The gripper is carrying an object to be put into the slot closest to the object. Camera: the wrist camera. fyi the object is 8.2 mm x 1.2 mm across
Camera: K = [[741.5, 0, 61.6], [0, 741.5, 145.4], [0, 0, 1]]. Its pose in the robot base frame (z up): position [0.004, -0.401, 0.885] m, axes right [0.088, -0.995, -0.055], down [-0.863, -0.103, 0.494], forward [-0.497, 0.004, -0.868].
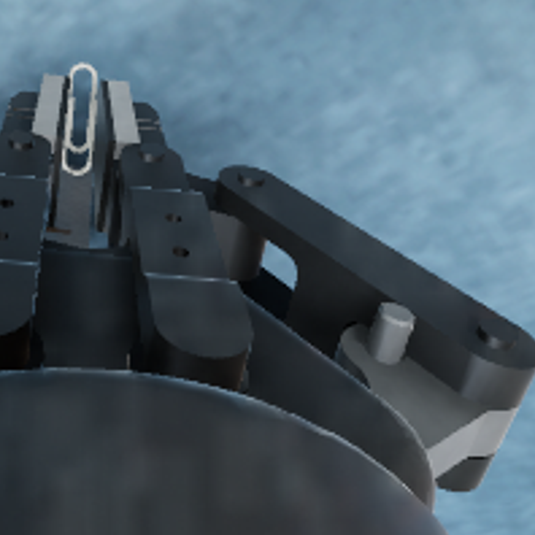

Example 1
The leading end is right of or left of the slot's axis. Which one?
right
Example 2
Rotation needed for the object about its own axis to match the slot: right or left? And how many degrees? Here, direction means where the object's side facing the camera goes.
Hard to tell from this view: probably between 19.0° left and 17.0° right. I'd look again from closer, or from another side.
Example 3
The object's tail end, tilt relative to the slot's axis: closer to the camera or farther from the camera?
farther
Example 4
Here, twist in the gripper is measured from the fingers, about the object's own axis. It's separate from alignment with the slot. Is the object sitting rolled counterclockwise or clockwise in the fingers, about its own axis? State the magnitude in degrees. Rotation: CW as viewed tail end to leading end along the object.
Unclear from this view: somewhere between 11.0° clockwise and 24.0° counterclockwise. A closer look or another angle would help.
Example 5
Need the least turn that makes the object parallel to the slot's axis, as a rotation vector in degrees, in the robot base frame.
[-1, -19, -3]
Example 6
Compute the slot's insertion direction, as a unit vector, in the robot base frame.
[-1.00, 0.05, 0.00]
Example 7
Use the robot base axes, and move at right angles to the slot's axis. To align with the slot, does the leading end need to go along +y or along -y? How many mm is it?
+y, 2.8 mm
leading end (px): (75, 174)
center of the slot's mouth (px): (54, 230)
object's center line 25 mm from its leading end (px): (85, 77)
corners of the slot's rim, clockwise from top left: (38, 225), (71, 230), (71, 234), (37, 229)
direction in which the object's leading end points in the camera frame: [-0.09, 0.98, 0.19]
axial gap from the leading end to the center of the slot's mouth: 18.2 mm
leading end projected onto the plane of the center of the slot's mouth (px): (65, 231)
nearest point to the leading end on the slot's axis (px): (64, 173)
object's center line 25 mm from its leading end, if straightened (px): (90, 87)
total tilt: 18.9°
